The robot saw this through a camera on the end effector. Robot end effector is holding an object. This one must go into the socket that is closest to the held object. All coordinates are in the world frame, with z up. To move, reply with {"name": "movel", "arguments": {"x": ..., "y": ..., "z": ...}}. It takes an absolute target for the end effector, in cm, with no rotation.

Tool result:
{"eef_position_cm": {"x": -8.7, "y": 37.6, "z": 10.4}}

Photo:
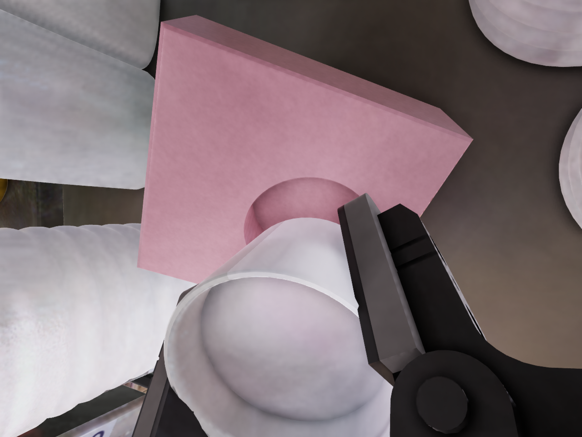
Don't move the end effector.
{"name": "movel", "arguments": {"x": -8.7, "y": 37.6, "z": 10.4}}
